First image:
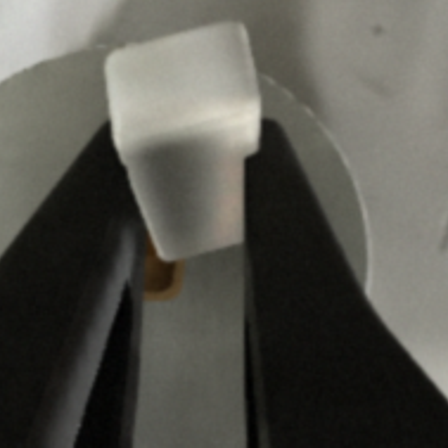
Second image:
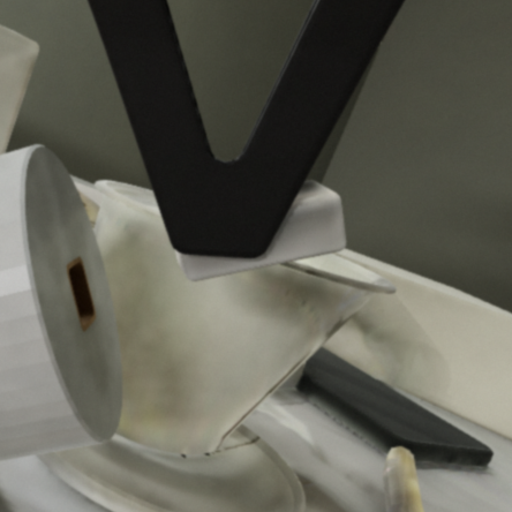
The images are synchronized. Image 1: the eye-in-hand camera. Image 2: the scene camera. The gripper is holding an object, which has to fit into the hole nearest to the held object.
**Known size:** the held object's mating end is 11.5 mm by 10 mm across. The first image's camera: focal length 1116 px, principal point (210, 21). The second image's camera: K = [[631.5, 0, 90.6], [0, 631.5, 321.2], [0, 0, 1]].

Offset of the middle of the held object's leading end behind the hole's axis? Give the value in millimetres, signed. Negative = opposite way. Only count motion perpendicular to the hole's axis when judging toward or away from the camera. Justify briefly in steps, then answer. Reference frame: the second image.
The second image: leading end at (173, 249), hole at (82, 292)
The first image: leading end at (197, 215), hole at (122, 246)
Let g be the gap along the axis, d the offset away from the second image's camera, and s the offset downward in the second image
s ≈ -3.9 mm
In the second image it looks 17.2 mm out along the axis: 0.97 g + 0.23 d = 17.2
In the first image it looks 8.0 mm across the axis (right is positive): -0.89 d + 0.45 s = 8.0
Solving: g = 20.3 mm, d = -11.0 mm
Answer: -11.0

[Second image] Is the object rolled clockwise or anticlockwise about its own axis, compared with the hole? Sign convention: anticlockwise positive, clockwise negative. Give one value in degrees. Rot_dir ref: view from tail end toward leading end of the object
13

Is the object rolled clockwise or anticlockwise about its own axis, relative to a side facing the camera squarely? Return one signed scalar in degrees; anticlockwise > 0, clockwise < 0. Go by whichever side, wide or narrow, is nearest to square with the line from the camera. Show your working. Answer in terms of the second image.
Across its leading end, its midline runs from (166, 222) to (179, 275)
Square to the camera, that would run from (167, 221) to (179, 277)
So it's rolled about 18° anticlockwise
Answer: 18

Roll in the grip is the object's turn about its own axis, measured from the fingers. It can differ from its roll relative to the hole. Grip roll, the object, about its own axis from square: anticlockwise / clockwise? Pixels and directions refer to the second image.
Anticlockwise

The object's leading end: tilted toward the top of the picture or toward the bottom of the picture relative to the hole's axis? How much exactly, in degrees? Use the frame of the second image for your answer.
0 degrees

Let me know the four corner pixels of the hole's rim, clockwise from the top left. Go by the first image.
(75, 201), (180, 204), (173, 294), (63, 290)

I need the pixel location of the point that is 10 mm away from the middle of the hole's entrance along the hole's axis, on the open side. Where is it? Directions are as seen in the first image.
(112, 211)

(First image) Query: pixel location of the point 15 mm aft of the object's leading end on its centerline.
(186, 145)

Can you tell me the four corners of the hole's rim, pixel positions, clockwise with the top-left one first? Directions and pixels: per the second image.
(67, 269), (81, 260), (95, 313), (82, 327)

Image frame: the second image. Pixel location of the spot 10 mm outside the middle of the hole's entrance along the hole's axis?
(130, 281)

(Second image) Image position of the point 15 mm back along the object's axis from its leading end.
(260, 228)

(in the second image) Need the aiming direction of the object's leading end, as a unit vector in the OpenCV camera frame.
[-0.95, 0.21, 0.22]

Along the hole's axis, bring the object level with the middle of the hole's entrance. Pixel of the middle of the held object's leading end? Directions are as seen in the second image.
(63, 275)

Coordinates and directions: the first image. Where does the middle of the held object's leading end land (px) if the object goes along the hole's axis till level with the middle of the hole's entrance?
(208, 289)
